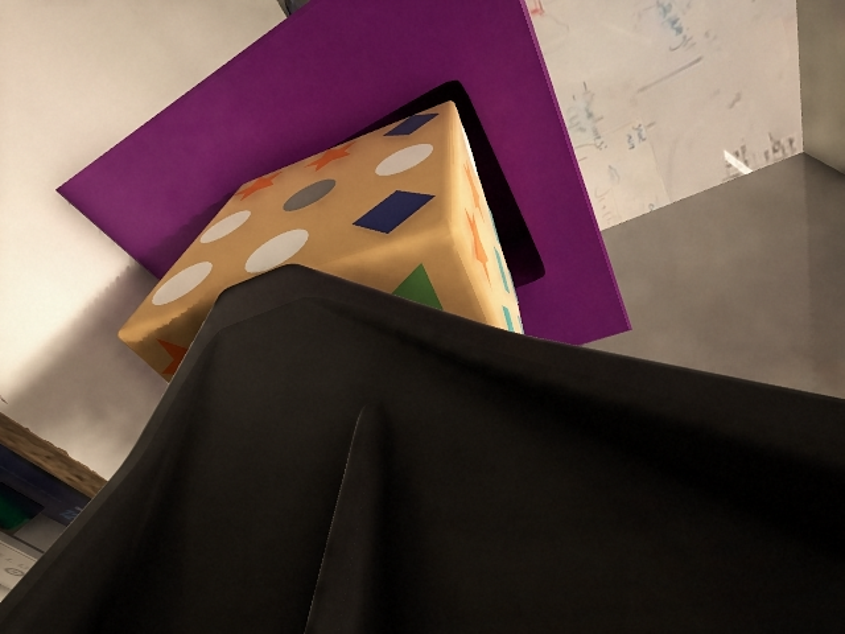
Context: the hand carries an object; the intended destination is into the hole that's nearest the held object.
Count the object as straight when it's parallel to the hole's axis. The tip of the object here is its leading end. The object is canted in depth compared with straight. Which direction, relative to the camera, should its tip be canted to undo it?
Toward the camera
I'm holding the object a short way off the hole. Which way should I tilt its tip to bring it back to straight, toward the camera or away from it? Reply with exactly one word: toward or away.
toward
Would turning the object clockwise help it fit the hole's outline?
No.
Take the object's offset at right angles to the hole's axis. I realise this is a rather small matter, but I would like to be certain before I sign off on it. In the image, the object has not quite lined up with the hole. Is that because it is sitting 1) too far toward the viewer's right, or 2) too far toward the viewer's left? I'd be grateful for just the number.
2
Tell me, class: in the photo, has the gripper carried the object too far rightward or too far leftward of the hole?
It has carried it too far leftward.
